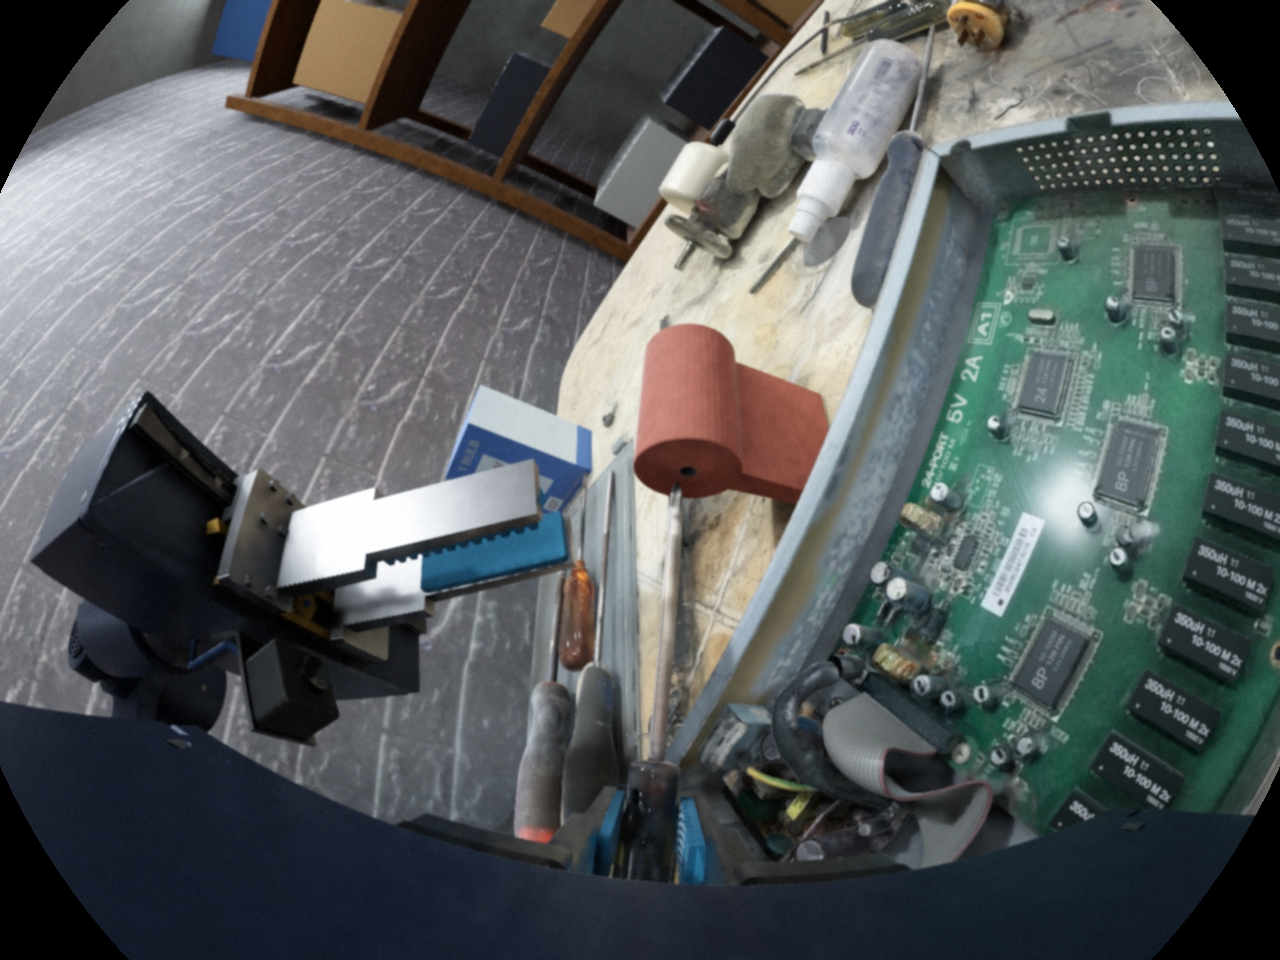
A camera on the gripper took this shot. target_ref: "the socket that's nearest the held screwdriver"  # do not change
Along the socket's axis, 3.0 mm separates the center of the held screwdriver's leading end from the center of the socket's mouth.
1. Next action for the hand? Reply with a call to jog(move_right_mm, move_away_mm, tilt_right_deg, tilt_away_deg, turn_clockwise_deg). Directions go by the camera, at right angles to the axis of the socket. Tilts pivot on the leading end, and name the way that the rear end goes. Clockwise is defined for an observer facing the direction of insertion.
jog(3.7, -3.1, 2, -4, 0)
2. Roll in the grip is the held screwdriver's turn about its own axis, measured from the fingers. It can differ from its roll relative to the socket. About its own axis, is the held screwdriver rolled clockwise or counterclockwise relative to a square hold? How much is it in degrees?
Unclear from this view: probably between 10° clockwise and 19° counterclockwise. I'd look again from closer, or from another side.
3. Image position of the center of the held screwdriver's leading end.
(677, 482)
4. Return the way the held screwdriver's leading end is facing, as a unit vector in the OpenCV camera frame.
[0.09, -0.88, 0.47]
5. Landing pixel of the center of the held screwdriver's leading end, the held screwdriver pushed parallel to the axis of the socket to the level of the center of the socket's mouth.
(677, 475)
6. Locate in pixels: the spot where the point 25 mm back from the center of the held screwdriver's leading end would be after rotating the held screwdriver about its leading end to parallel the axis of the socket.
(675, 544)
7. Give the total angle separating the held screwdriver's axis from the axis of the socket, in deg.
4
